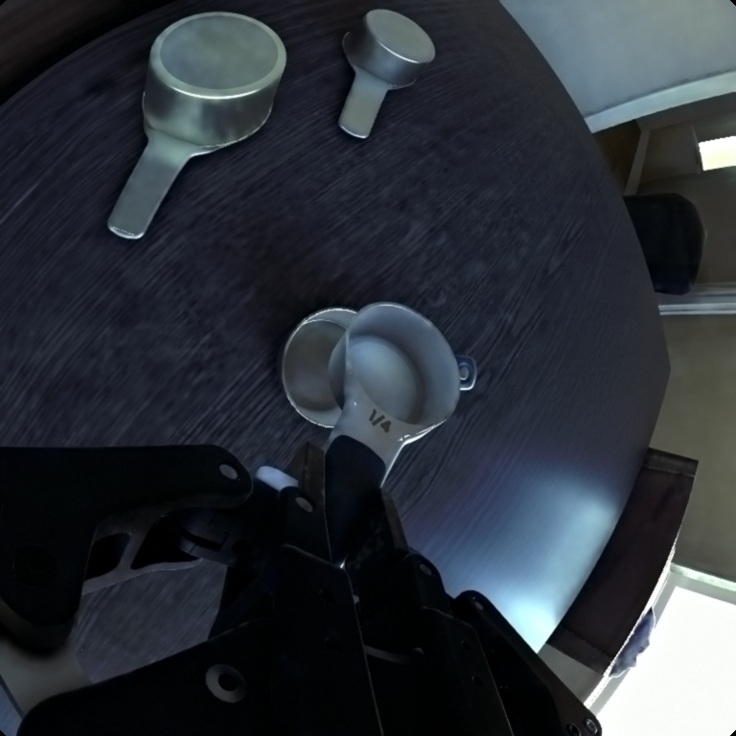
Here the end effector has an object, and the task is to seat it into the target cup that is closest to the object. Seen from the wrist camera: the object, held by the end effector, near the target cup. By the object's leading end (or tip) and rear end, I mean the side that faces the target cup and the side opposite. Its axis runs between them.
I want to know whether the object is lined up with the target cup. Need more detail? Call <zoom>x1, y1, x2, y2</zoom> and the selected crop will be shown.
<zoom>190, 220, 450, 480</zoom>
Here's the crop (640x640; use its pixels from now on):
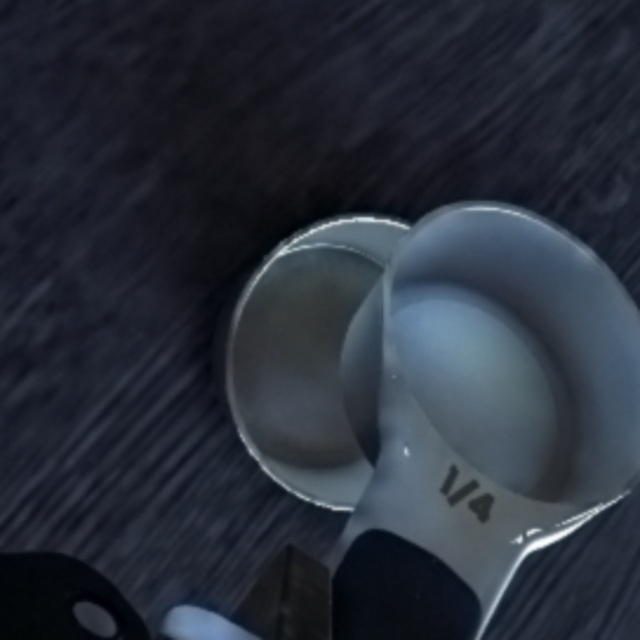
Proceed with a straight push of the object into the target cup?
No. Swing the object's rear end 28° down in the image, pivoting on its leading end. Move the object 4.4 mm up in the image and 8.8 mm closer to the camera. Then slide it straight in.
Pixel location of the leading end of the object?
(465, 400)
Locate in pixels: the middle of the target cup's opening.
(370, 363)
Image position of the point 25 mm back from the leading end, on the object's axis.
(538, 345)
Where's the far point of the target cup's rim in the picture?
(490, 383)
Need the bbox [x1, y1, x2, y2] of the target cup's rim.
[232, 220, 491, 503]
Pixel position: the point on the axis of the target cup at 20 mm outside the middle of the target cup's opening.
(411, 369)
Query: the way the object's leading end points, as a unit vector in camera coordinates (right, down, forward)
[-0.49, 0.41, 0.77]
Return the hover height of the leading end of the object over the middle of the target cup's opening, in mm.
27.7 mm
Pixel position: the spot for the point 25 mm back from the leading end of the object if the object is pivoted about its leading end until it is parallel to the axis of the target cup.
(538, 413)
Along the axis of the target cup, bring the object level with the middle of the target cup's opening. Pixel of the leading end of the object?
(402, 388)
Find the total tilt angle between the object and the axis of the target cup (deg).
28°
